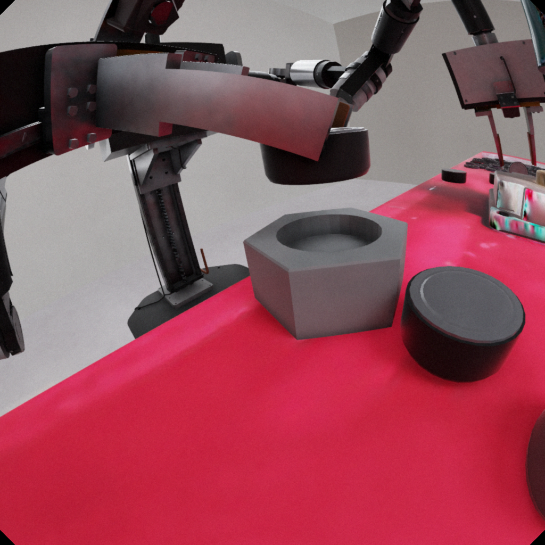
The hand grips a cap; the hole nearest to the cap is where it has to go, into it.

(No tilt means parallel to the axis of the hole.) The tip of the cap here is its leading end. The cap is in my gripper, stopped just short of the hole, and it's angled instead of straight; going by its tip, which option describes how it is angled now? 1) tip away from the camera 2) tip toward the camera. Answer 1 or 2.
1

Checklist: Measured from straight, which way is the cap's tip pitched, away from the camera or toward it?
The tip is pitched 4° away from the camera.

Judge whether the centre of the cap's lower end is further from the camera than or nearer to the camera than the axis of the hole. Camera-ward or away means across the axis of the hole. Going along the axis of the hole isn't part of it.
Further

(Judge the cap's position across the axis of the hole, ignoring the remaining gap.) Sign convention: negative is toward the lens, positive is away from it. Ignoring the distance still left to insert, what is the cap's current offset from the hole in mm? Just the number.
5
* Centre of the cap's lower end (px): (318, 172)
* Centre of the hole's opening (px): (328, 229)
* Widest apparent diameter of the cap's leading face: 103 px
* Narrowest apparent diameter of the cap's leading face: 21 px
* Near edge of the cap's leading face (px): (318, 184)
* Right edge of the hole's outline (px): (381, 227)
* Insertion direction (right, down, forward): [0.14, 0.87, 0.47]
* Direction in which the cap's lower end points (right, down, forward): [0.17, 0.83, 0.53]
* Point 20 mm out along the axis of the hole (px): (324, 169)
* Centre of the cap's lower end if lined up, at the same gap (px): (324, 174)
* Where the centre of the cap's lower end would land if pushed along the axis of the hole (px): (323, 224)
